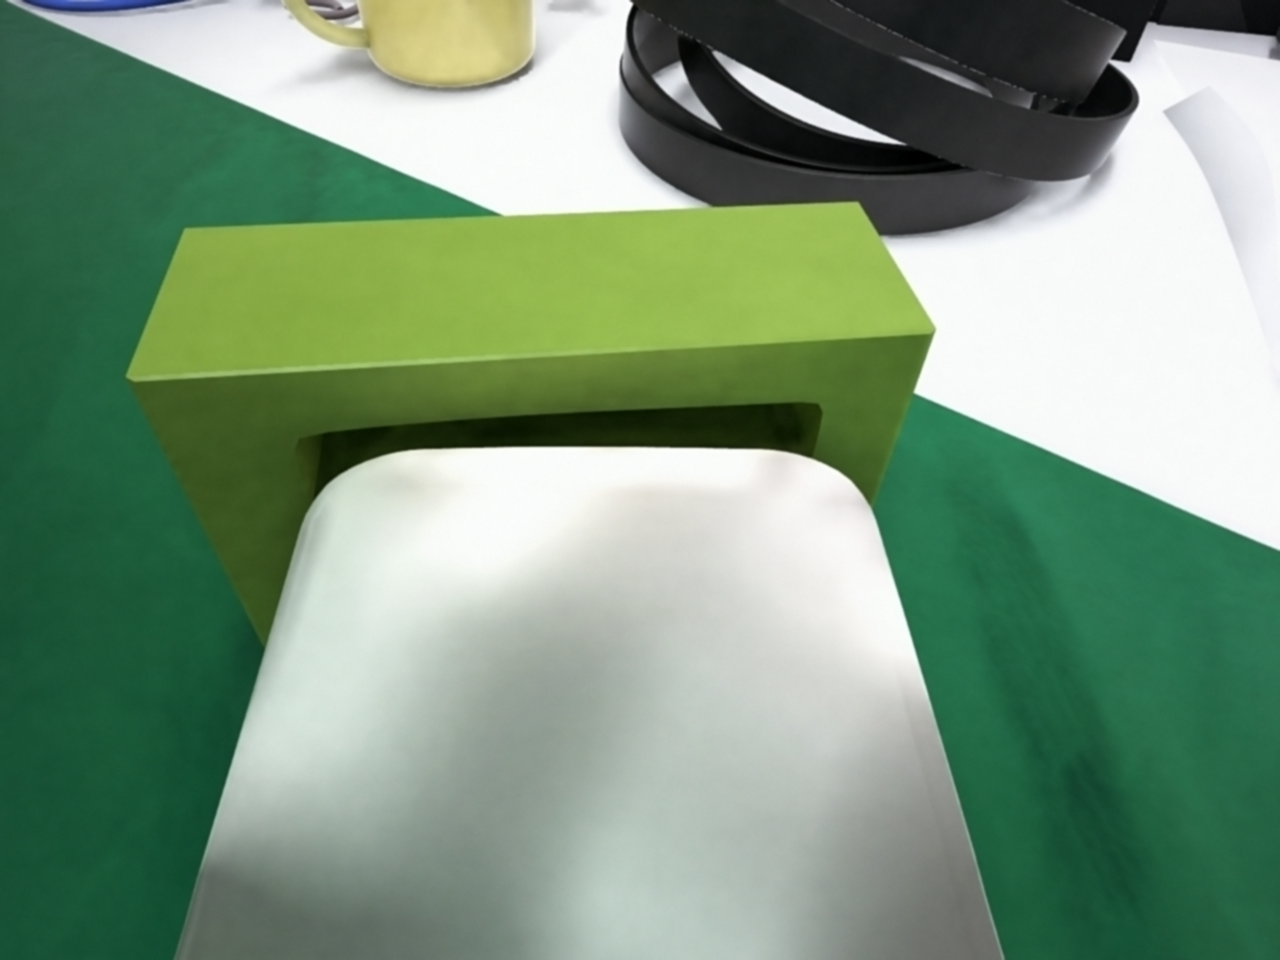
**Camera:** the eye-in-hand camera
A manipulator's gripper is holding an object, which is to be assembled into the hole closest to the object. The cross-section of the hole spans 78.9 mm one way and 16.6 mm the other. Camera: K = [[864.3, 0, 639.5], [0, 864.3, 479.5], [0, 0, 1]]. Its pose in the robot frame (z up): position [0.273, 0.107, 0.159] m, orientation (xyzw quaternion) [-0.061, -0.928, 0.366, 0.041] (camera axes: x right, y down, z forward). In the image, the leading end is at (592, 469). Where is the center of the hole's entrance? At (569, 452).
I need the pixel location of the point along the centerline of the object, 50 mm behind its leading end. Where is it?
(597, 821)
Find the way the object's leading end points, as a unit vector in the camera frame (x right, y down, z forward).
[-0.05, -0.73, 0.69]
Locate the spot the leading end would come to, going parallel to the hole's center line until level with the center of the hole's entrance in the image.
(586, 427)
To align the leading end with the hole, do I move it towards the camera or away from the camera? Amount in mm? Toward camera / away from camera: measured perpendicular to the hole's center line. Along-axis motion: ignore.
Away, 5 mm
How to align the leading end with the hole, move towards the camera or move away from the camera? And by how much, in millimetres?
Away, 5 mm
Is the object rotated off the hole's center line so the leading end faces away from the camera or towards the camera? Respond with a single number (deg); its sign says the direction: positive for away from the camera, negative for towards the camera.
1
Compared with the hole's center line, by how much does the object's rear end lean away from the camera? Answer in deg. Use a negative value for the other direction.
-1
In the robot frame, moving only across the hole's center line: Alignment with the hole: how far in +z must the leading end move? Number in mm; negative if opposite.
-5
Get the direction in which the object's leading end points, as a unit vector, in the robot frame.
[-0.10, -1.00, 0.00]
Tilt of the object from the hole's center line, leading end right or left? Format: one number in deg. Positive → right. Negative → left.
6
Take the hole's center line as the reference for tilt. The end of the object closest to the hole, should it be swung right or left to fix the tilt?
It should be swung left.
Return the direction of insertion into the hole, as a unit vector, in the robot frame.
[0.00, -1.00, 0.00]
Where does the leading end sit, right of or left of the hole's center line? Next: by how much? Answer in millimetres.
Right, 3 mm
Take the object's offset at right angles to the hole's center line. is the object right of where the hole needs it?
yes
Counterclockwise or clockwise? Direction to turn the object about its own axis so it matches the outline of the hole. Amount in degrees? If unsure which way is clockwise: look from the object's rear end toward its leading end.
0°
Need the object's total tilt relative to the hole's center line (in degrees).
6°
